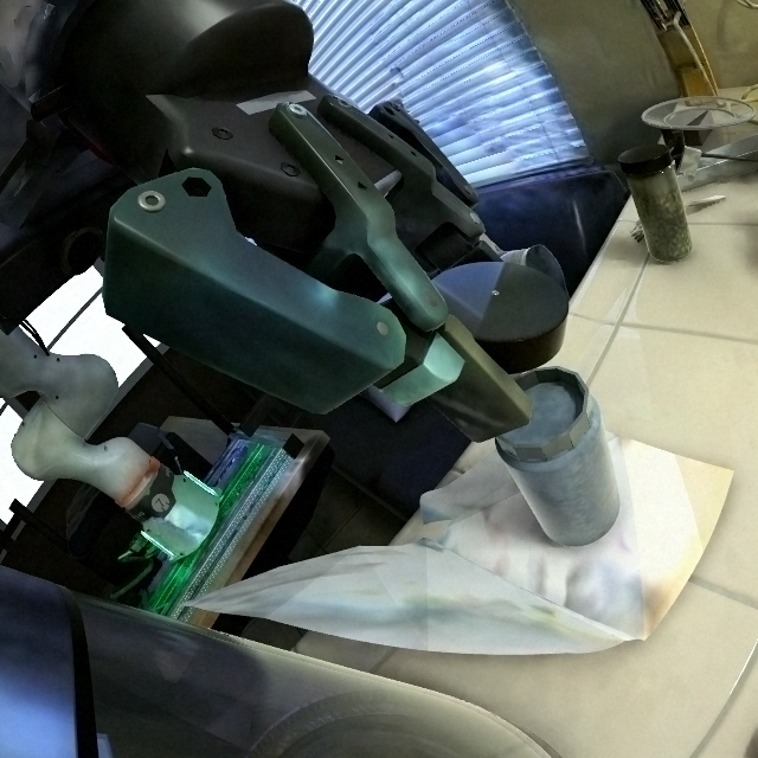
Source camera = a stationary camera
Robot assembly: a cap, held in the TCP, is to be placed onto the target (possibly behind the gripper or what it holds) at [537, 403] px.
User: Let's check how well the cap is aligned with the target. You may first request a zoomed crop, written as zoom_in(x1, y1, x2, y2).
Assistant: zoom_in(340, 220, 620, 500)
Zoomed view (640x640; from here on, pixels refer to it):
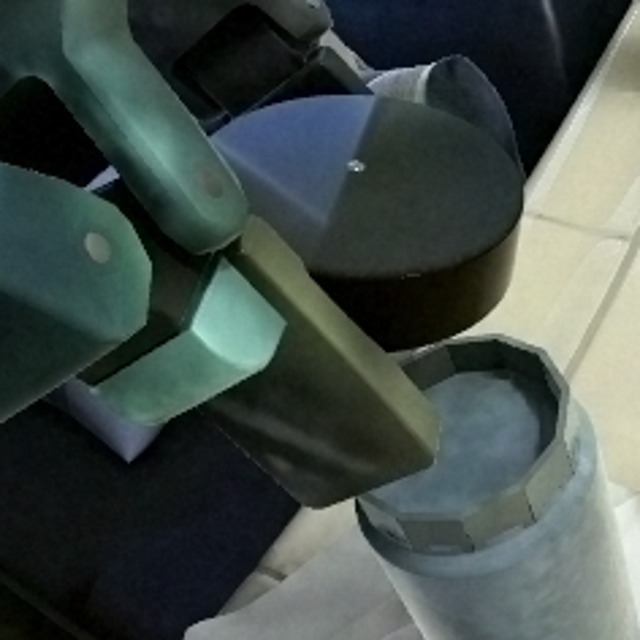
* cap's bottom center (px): (353, 245)
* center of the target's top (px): (452, 420)
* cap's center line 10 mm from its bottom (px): (354, 182)
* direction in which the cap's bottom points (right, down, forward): [0.16, 0.73, 0.67]
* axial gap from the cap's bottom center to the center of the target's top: 35.0 mm
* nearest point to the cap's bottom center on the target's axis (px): (371, 248)
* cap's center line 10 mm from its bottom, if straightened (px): (323, 187)
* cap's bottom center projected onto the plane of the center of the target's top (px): (435, 414)

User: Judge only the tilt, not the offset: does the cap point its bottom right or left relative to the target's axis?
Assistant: left

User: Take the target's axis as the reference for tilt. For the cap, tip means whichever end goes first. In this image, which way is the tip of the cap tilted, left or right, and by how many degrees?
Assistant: Left, 23 degrees

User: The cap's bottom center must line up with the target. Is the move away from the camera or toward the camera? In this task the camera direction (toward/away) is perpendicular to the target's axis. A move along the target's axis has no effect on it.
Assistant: toward

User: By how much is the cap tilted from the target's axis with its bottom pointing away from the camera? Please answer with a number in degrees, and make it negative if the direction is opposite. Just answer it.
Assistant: 7
